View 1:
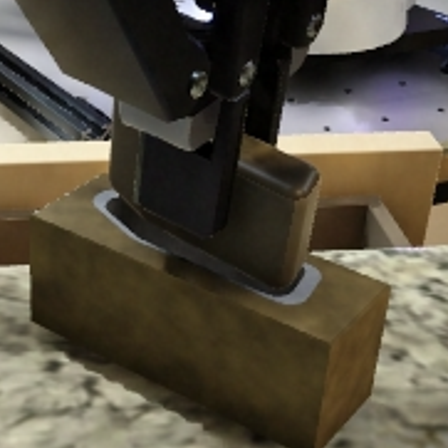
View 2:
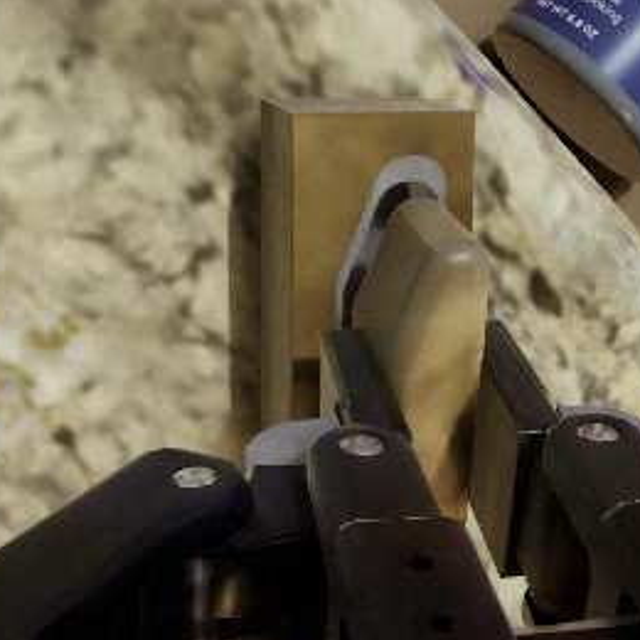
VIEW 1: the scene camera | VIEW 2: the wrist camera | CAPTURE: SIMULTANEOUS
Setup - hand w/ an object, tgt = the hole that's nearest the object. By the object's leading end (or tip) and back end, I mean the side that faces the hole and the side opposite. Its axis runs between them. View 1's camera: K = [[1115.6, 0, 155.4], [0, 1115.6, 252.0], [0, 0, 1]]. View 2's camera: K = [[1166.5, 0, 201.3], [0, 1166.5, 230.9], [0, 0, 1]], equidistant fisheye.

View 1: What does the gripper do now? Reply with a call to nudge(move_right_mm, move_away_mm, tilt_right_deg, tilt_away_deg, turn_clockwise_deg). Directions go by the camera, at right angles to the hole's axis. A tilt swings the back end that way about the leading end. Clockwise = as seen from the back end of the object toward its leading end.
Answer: nudge(-0.1, 0.4, -3, 7, 0)
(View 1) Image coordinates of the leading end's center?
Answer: (197, 232)
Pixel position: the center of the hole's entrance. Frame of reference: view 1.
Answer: (196, 242)
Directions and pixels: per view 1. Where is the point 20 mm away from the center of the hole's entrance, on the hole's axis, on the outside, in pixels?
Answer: (201, 167)
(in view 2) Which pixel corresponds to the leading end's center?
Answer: (389, 365)
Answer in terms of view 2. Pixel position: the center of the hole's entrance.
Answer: (386, 358)
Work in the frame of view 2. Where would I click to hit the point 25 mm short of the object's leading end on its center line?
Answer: (421, 436)
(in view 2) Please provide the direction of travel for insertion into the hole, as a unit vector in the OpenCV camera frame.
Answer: [-0.10, -0.18, 0.98]
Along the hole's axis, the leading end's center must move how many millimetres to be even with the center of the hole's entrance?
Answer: 3 mm
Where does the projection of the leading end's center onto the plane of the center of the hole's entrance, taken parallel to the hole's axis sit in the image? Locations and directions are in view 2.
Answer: (384, 360)
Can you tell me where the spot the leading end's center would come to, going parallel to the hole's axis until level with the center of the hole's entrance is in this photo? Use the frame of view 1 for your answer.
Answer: (196, 243)
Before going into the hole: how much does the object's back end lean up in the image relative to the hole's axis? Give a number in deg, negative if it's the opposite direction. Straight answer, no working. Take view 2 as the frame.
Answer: -6
